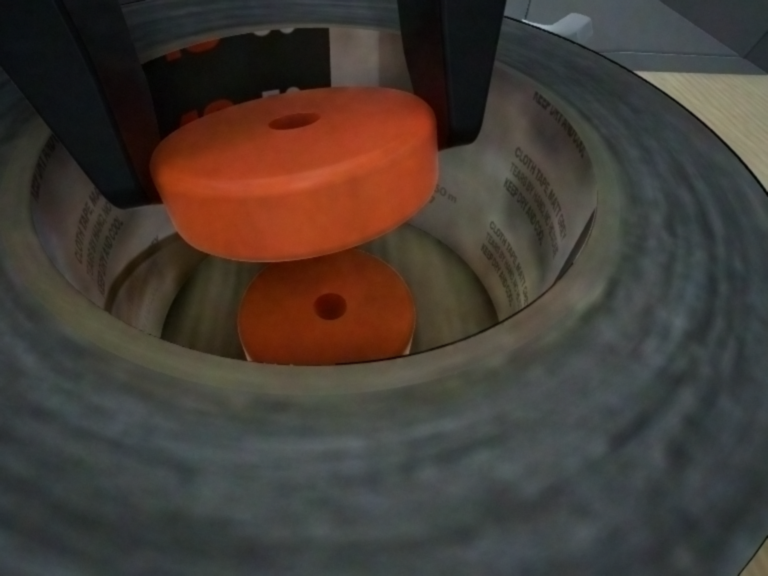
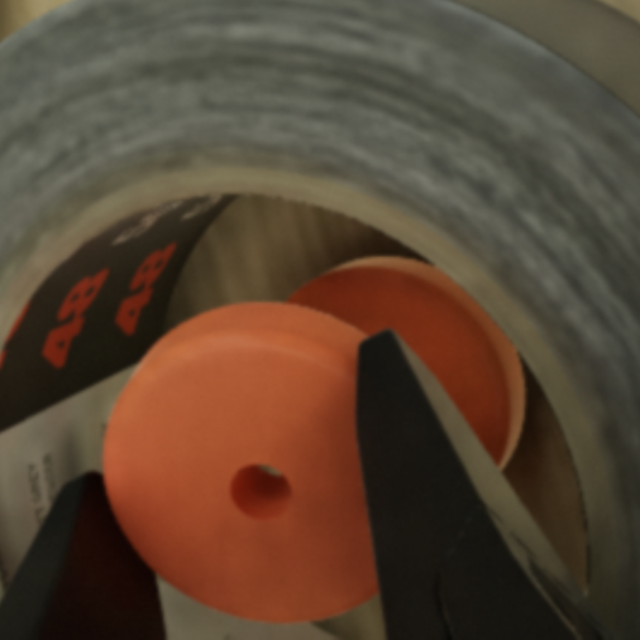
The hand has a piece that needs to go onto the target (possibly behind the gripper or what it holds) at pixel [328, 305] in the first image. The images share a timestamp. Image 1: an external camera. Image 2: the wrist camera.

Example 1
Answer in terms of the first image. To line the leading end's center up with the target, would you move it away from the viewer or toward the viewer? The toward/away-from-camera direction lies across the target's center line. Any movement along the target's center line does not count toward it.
away
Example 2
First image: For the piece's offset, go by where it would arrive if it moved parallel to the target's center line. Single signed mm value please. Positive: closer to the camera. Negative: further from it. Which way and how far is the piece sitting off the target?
3.8
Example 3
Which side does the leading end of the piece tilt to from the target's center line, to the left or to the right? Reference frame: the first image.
right
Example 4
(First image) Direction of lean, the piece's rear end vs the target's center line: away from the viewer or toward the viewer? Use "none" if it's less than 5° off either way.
away
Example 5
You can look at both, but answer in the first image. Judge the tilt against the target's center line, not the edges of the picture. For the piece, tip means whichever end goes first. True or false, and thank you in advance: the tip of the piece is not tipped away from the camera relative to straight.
True
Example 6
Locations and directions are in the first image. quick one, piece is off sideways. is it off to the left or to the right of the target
to the left
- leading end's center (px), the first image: (309, 192)
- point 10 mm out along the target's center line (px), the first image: (326, 274)
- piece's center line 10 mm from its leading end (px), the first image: (293, 122)
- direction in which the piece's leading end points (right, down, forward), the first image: [0.11, 0.78, 0.61]
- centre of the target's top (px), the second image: (373, 401)
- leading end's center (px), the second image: (276, 443)
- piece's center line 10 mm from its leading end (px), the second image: (259, 486)
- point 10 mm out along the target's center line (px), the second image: (346, 422)
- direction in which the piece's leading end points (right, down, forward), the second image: [0.25, -0.33, 0.91]
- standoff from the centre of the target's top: 32.5 mm
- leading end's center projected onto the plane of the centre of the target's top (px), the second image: (375, 371)
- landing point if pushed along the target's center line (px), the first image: (320, 321)
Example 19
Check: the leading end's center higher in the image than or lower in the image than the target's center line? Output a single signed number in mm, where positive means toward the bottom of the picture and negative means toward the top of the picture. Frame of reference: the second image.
-4.2
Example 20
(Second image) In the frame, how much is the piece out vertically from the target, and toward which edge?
4.2 mm, toward the top edge
